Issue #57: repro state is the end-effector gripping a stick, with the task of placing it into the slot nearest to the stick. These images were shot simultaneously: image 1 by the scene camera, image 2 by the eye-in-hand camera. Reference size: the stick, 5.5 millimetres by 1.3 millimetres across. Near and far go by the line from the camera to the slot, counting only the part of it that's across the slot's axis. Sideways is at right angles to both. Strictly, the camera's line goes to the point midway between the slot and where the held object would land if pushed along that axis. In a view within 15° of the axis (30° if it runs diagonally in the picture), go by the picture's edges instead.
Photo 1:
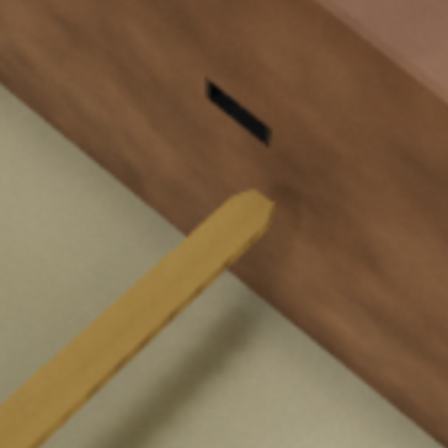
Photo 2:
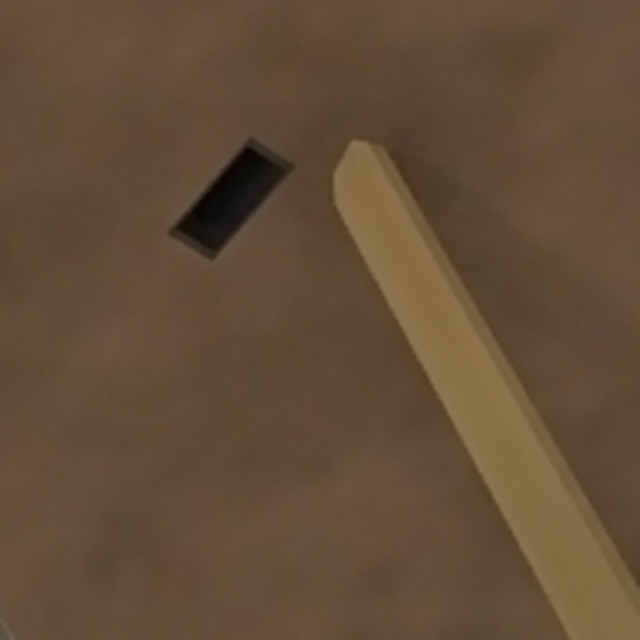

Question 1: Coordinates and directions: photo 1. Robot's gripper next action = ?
Twist the stick 17° clockwise, as seen from its back end. Move the stick 9.1 mm toward the top of the picture. Then guide it straight in.
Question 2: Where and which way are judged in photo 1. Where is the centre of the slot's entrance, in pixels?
(238, 113)
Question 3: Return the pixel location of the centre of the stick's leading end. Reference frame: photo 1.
(264, 199)
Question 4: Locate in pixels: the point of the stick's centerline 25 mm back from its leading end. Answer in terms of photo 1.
(74, 375)
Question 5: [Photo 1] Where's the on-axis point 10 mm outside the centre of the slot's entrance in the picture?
(170, 171)
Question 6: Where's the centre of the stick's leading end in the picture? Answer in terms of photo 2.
(349, 159)
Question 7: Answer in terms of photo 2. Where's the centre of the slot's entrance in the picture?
(231, 199)
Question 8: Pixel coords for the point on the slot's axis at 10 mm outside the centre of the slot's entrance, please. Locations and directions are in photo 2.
(269, 273)
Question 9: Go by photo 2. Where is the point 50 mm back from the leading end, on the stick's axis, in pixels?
(605, 615)
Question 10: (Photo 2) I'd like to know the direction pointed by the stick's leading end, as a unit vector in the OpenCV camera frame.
[-0.32, -0.44, 0.84]
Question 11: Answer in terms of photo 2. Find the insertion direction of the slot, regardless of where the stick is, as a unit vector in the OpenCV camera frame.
[-0.32, -0.40, 0.86]
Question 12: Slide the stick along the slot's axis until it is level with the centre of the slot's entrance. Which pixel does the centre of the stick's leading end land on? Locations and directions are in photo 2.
(328, 123)
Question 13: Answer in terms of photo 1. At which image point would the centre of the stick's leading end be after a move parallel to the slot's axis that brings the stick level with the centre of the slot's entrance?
(296, 168)
